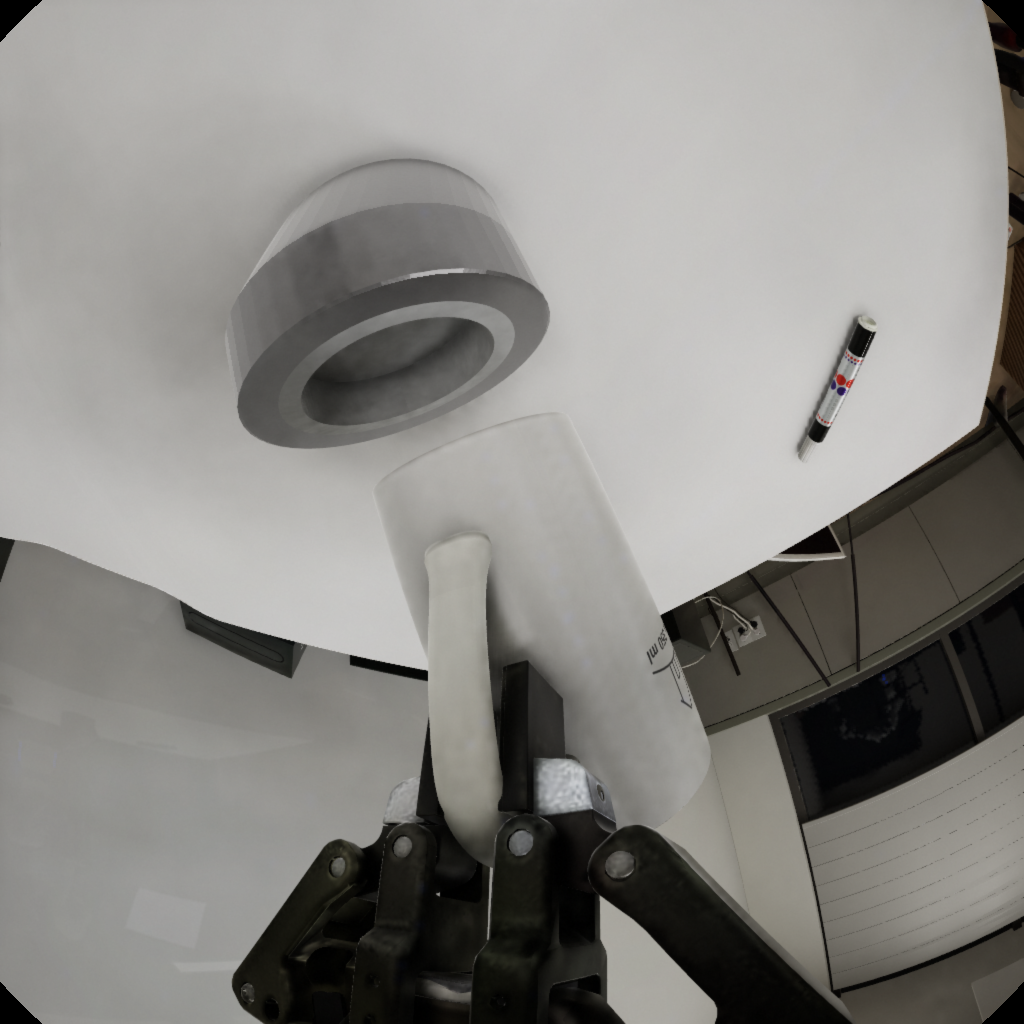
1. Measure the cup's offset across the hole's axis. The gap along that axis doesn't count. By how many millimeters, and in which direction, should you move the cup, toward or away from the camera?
3.7 mm away from the camera
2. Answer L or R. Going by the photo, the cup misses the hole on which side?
R
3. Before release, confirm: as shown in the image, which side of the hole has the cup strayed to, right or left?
Right
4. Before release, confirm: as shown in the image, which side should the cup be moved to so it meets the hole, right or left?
Left
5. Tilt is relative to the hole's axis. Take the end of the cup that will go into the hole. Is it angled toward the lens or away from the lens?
Toward the lens
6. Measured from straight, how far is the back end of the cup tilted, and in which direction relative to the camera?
4.7°, away from the camera
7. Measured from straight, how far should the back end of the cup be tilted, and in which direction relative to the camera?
4.7°, toward the camera
